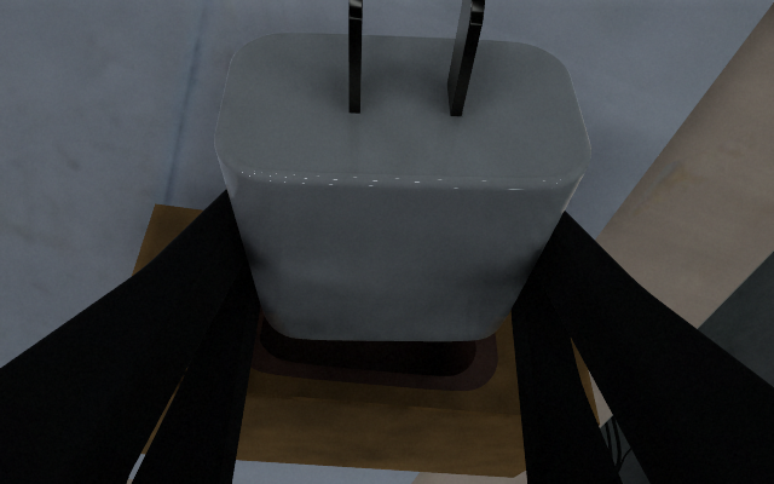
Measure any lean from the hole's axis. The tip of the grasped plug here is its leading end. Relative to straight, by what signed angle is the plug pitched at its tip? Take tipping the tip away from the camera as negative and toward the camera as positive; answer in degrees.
-5.0°
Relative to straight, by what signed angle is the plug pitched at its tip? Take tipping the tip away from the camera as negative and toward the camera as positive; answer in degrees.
-5.0°
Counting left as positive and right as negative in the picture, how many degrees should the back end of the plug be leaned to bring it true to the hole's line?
-7.6°
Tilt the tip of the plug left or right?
Left
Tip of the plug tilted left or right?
Right
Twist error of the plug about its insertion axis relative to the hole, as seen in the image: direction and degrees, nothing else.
counterclockwise 1.5°
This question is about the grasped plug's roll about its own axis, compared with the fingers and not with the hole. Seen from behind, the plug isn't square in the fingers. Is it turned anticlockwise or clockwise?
anticlockwise
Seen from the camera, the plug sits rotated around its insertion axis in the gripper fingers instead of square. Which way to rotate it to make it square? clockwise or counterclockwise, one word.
clockwise
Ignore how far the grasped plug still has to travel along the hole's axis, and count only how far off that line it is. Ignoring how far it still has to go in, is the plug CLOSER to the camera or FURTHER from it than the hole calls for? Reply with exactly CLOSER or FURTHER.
CLOSER
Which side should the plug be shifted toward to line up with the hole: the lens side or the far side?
the far side
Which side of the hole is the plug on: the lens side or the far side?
the lens side
